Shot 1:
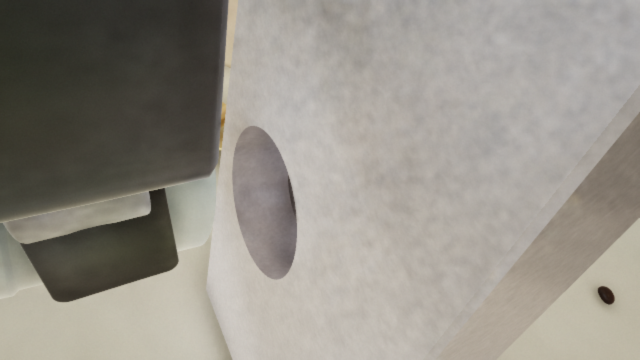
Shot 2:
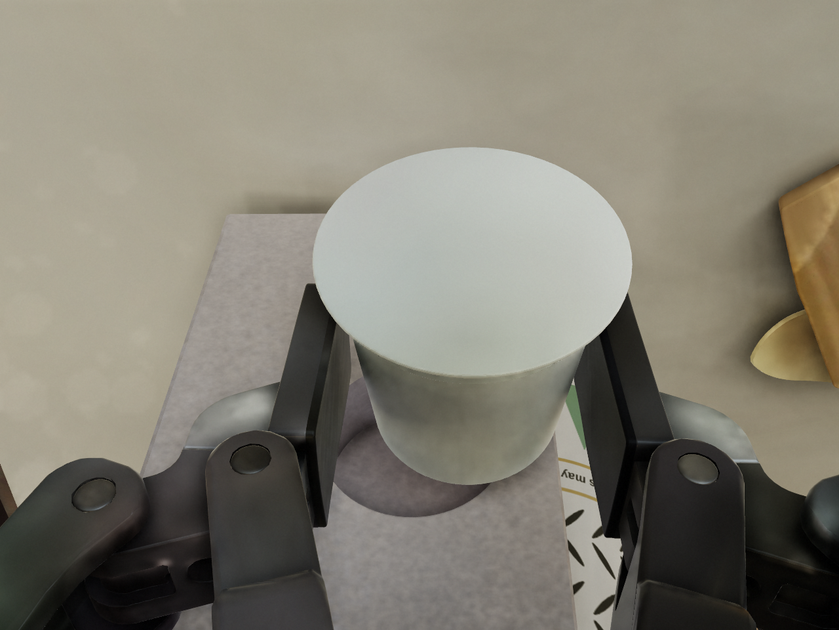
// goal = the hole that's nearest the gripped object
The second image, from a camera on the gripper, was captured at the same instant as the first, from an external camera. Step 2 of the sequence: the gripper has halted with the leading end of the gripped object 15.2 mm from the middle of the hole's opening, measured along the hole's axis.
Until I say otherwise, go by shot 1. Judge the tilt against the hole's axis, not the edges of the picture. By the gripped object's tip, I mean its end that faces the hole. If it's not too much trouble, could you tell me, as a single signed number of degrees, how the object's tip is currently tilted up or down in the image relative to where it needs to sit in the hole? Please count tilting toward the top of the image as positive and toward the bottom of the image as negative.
-4°
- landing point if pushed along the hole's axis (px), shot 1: (246, 168)
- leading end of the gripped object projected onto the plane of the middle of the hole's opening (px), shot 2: (465, 446)
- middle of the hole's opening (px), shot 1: (259, 203)
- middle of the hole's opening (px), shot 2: (413, 433)
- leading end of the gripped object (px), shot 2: (465, 402)
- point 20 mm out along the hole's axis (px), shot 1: (184, 217)
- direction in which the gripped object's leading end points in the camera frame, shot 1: [0.82, -0.07, 0.56]
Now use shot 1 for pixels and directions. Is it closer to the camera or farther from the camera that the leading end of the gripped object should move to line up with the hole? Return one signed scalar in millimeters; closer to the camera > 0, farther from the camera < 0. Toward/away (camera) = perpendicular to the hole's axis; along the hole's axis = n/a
5.9
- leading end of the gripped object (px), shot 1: (191, 175)
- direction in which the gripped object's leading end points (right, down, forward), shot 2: [0.03, 0.64, 0.77]
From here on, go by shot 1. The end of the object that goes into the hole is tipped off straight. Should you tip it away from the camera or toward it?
toward
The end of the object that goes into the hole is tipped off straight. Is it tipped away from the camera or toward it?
away
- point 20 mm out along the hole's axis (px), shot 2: (410, 374)
